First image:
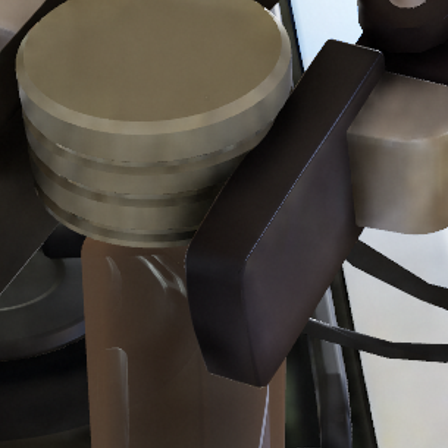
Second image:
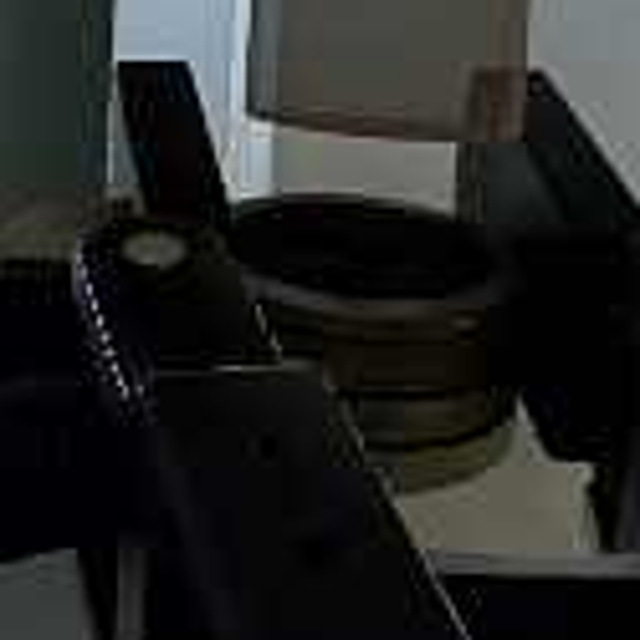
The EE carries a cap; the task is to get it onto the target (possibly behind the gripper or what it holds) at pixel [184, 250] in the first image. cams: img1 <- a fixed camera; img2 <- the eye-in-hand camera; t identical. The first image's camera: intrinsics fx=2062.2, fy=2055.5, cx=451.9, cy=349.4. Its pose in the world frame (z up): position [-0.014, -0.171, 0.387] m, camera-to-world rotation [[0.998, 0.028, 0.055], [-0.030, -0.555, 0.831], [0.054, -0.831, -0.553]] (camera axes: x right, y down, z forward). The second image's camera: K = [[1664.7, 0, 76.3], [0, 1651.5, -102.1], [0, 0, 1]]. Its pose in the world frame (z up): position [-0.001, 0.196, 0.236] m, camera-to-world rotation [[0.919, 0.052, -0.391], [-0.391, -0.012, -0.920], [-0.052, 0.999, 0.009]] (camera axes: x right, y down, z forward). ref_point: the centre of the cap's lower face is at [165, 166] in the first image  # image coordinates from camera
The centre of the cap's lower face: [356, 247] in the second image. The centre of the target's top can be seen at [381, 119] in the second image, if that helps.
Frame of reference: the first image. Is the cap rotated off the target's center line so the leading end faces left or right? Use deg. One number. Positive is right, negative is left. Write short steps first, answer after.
Leading end at [165, 166]
10 mm back along its center line: [158, 97]
If it were straight, that would be at [163, 90]
The difference has a component of 5.4 px left
At about 8.77 px/mm, that's 5.4 / 8.77 = 0.6 mm
Its tail end leans asin(0.6 / 10) = 3° that way, so its leading end points right
So: 3
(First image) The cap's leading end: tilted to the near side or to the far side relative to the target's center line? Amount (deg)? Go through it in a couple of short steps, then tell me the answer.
Leading end at [165, 166]
10 mm back along its center line: [158, 97]
If it were straight, that would be at [163, 90]
The difference has a component of 5.5 px to the near side
At about 3.92 px/mm, that's 5.5 / 3.92 = 1.4 mm
Its tail end leans asin(1.4 / 10) = 8° that way, so its leading end points to the far side
So: far side, 8°
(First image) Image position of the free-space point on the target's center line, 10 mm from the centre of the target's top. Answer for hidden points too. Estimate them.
[183, 179]
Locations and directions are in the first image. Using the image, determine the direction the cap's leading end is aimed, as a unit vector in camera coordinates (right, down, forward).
[-0.01, 0.74, 0.67]
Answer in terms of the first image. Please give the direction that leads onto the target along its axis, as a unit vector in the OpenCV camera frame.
[-0.05, 0.83, 0.55]
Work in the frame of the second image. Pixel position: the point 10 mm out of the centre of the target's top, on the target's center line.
[375, 228]
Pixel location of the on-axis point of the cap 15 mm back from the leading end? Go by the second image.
[346, 398]
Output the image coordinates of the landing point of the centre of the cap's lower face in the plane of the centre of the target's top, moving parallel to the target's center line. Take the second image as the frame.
[363, 115]
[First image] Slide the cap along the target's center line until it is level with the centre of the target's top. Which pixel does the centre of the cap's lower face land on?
[168, 255]
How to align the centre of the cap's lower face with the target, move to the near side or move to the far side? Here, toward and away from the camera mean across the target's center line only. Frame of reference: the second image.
near side
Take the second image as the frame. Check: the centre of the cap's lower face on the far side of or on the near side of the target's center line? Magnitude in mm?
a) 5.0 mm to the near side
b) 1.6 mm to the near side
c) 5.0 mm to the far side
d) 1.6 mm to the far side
d
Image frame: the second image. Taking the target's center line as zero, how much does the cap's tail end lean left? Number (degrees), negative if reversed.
1
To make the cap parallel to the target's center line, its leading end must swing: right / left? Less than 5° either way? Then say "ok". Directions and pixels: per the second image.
ok
